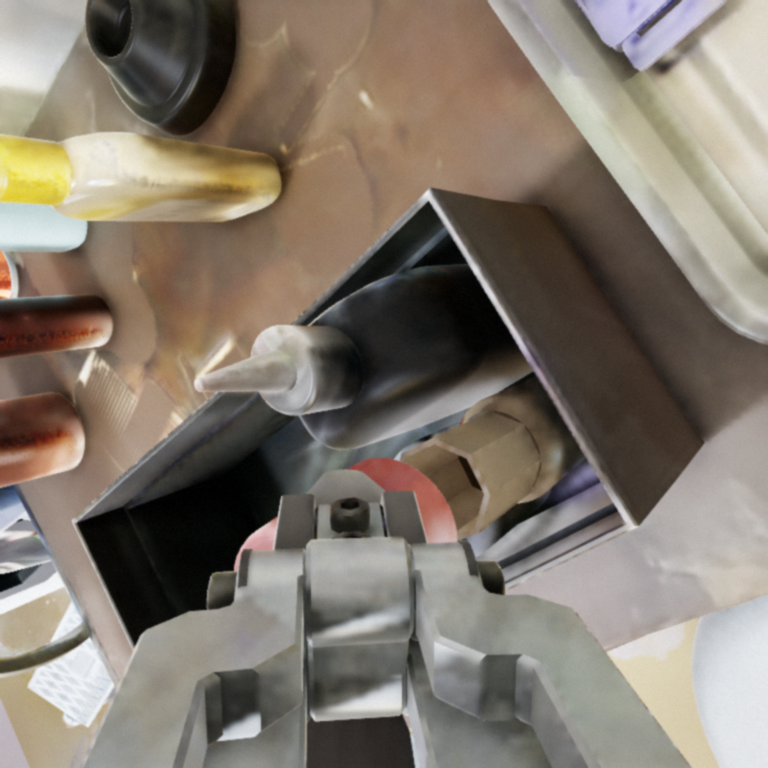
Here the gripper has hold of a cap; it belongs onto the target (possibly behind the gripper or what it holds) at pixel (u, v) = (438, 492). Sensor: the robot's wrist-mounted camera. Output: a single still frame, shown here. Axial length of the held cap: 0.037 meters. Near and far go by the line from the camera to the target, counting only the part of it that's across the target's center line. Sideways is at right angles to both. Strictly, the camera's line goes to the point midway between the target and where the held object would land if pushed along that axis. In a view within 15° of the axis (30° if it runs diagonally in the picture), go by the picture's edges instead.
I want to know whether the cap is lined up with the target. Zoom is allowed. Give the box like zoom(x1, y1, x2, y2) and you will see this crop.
zoom(300, 370, 550, 620)
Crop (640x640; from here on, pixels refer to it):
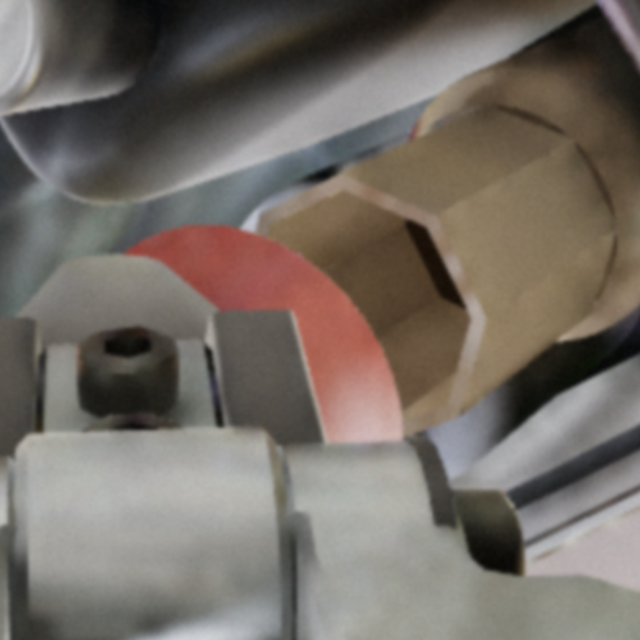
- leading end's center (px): (240, 392)
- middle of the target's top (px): (355, 312)
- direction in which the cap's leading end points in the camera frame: [0.50, -0.23, 0.84]
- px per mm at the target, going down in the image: 10.8
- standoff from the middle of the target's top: 16.6 mm
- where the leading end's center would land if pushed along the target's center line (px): (333, 335)
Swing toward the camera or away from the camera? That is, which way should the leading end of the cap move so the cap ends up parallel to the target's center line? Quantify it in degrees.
0°
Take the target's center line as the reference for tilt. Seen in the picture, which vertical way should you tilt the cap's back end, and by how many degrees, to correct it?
Up, 5°
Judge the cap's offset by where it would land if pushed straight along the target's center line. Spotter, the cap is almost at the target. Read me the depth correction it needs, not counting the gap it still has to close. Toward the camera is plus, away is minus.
+3.6 mm
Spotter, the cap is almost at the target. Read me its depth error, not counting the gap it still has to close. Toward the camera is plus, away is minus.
-3.6 mm
